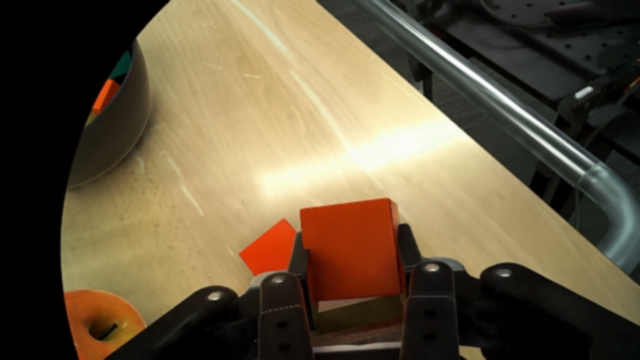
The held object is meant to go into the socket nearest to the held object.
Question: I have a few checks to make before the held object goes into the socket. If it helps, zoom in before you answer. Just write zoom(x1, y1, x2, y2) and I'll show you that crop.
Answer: zoom(280, 120, 520, 360)
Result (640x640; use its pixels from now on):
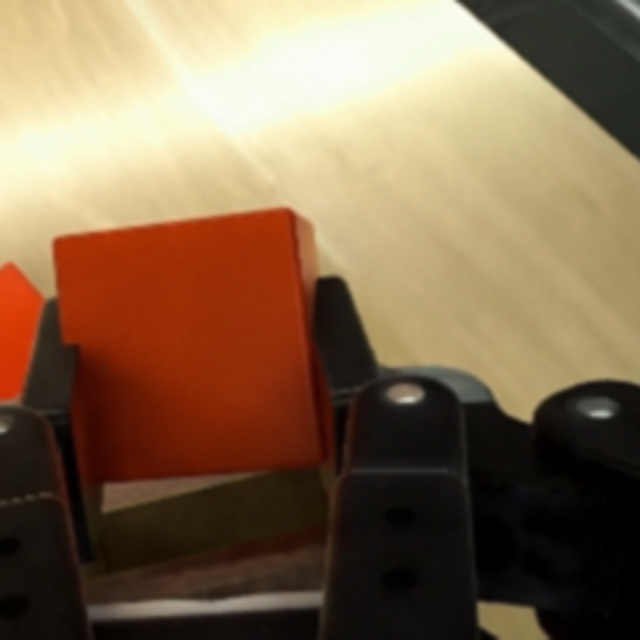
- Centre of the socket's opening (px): (200, 518)
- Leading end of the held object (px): (215, 464)
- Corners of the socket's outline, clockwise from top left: (93, 515), (317, 460), (330, 521), (65, 585)
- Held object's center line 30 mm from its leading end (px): (190, 247)
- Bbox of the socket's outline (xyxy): [65, 460, 330, 585]
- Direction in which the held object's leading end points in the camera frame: [0.11, 0.98, -0.14]
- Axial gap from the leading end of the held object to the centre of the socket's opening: 10 mm
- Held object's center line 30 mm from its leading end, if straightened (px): (157, 253)
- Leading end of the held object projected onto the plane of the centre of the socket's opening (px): (235, 537)
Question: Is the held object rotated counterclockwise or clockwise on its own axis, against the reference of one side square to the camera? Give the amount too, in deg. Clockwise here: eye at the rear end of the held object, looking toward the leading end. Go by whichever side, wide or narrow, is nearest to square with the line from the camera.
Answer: Clockwise, 10°
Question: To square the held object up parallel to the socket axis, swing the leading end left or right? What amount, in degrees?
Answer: Right, 9°
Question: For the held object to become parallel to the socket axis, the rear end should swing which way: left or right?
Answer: Left
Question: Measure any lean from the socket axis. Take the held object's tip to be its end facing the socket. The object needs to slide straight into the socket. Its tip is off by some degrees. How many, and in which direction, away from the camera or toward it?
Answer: 7 degrees, toward the camera.
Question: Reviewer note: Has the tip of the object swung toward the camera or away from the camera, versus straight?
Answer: The tip has swung 7° toward the camera.
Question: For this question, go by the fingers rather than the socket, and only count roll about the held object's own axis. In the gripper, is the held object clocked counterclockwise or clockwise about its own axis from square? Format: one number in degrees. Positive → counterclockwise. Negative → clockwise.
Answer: -10
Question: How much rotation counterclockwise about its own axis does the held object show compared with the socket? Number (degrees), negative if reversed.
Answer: -7
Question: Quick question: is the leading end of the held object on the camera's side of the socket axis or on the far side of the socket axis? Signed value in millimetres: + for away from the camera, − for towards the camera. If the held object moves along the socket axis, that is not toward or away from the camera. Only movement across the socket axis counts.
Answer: -14
